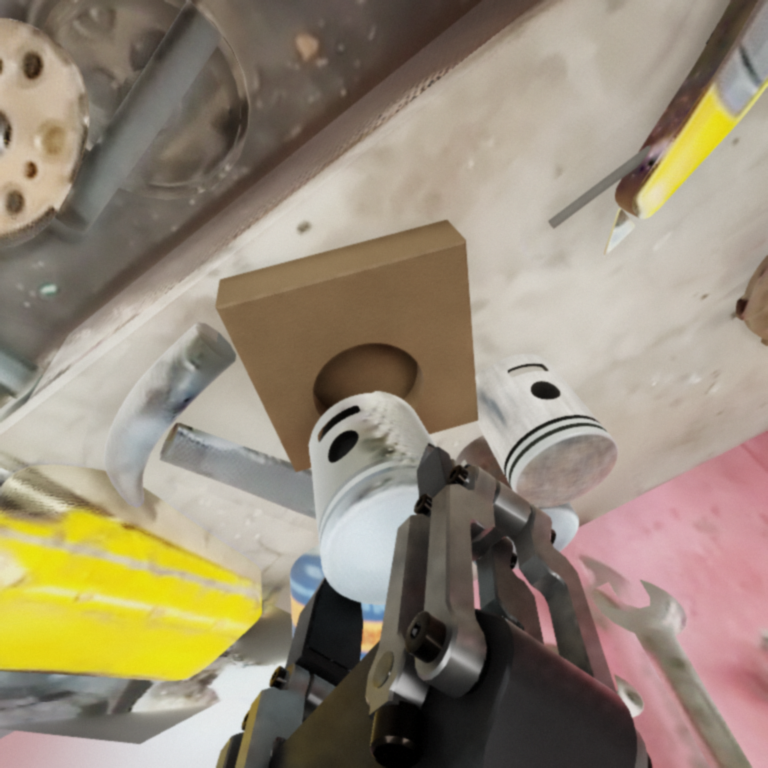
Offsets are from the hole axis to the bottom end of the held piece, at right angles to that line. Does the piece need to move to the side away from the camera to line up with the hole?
No

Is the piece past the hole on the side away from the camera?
Yes

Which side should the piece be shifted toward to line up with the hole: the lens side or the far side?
the lens side

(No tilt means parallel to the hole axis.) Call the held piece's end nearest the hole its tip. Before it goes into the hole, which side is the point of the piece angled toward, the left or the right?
It's angled toward the left.

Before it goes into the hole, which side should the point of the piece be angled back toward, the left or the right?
It should be angled back toward the right.

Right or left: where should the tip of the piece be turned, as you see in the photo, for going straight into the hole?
right

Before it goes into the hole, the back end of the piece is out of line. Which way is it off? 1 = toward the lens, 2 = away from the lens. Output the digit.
1

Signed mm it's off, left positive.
7.6 mm
